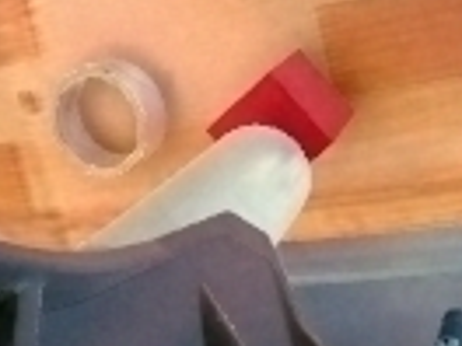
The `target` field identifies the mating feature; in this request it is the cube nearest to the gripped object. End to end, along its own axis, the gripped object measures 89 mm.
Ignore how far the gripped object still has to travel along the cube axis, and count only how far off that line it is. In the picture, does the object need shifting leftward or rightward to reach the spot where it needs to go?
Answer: It needs shifting leftward.
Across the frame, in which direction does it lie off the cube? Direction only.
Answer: right
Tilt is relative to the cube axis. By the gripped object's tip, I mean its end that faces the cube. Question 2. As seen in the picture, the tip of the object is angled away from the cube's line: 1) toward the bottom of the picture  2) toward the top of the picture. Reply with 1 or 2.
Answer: 1
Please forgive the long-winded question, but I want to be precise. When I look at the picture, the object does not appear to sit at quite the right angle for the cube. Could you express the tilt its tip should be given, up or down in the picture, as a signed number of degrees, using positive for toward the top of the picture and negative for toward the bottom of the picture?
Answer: +4°
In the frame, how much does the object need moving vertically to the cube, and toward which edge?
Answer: 4.3 mm, toward the top edge
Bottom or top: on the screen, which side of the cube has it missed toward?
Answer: bottom
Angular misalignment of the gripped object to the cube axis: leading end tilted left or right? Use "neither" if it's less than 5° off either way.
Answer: neither
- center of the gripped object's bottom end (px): (259, 175)
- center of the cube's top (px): (267, 136)
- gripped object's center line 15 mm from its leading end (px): (243, 192)
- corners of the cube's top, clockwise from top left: (203, 130), (268, 70), (334, 143), (265, 200)
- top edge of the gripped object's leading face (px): (262, 124)
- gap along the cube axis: 19.2 mm
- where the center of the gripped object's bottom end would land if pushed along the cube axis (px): (281, 152)
